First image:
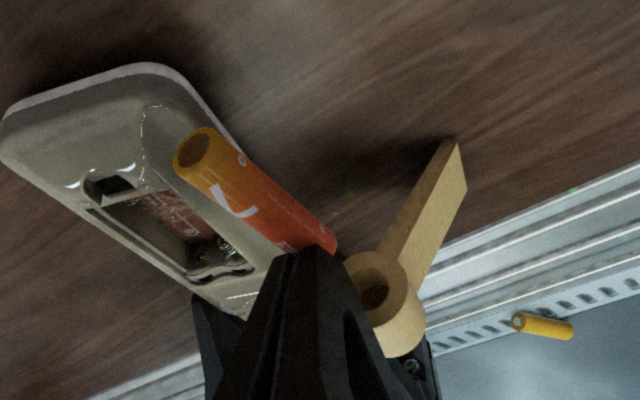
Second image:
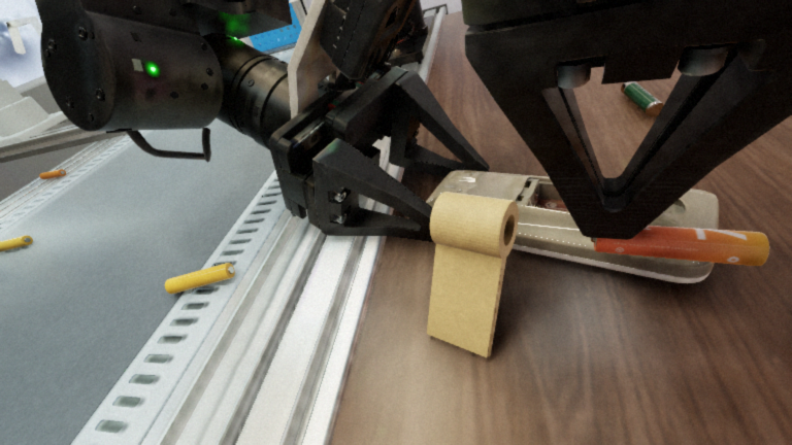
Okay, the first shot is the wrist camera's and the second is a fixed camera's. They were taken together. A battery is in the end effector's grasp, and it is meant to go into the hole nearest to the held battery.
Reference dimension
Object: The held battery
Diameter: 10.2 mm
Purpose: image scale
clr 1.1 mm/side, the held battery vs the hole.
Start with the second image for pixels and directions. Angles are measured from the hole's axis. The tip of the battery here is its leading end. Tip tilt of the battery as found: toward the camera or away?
As found, the tip is tilted 10° toward the camera.
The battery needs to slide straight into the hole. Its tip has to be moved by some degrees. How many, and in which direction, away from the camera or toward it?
10 degrees, away from the camera.
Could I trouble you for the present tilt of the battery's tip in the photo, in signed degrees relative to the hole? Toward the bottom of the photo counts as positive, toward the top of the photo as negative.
+6°
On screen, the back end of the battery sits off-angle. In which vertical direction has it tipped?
Up
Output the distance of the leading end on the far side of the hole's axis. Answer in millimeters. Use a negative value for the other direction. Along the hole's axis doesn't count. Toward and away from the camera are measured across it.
2.4
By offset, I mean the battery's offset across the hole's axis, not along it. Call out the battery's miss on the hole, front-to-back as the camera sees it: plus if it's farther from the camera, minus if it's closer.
+2.4 mm
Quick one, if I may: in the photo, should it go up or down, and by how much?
Down, 2.8 mm
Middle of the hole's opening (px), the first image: (366, 288)
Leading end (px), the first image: (321, 251)
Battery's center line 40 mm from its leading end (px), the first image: (208, 162)
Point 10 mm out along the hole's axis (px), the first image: (356, 274)
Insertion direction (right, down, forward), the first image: [0.33, 0.49, 0.81]
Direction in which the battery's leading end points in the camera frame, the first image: [0.51, 0.47, 0.72]
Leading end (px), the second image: (591, 236)
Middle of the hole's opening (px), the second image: (509, 230)
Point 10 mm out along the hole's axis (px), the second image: (536, 235)
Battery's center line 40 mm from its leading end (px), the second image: (742, 247)
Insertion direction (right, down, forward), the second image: [-0.82, -0.17, 0.55]
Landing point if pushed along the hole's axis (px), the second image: (512, 223)
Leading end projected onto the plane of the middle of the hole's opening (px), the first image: (353, 292)
